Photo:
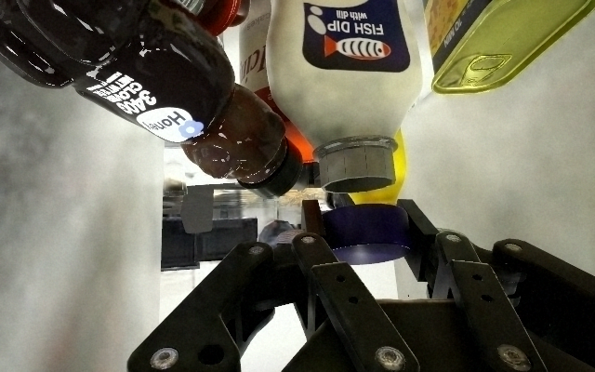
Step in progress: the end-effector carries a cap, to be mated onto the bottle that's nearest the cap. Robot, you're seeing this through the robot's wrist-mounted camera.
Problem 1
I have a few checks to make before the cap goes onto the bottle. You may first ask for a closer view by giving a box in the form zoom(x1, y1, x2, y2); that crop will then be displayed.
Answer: zoom(310, 130, 450, 270)
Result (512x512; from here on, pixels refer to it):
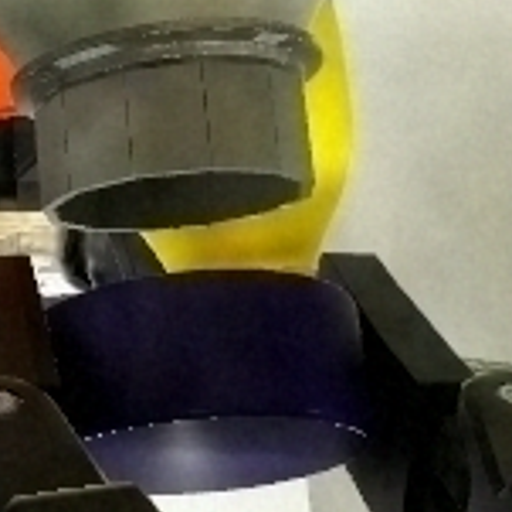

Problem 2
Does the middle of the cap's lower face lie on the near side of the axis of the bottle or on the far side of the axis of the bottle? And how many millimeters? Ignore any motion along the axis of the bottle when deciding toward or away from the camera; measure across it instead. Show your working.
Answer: Leading end at [186, 325], bottle at [176, 204]
Gap along the axis ≈ 16.1 mm
Pushed straight on, it lands at [174, 199]
Its miss has a component of 4.9 px to the near side
Scale that way ≈ 1.66 px/mm
Offset = 4.9 / 1.66 = 3.0 mm
So: 3.0 mm to the near side

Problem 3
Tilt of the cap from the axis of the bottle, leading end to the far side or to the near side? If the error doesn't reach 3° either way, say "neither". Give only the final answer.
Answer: Far side

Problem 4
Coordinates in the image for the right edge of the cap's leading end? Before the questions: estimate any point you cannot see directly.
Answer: [356, 311]

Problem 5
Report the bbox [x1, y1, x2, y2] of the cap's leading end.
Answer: [24, 263, 356, 374]

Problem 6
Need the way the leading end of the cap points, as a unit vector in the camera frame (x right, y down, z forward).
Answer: [-0.02, -0.91, 0.42]

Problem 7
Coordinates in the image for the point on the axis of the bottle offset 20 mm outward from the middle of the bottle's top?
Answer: [191, 359]

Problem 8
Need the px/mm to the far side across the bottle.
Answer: 1.6

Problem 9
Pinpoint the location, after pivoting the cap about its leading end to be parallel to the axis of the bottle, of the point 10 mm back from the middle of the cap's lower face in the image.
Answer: [194, 406]
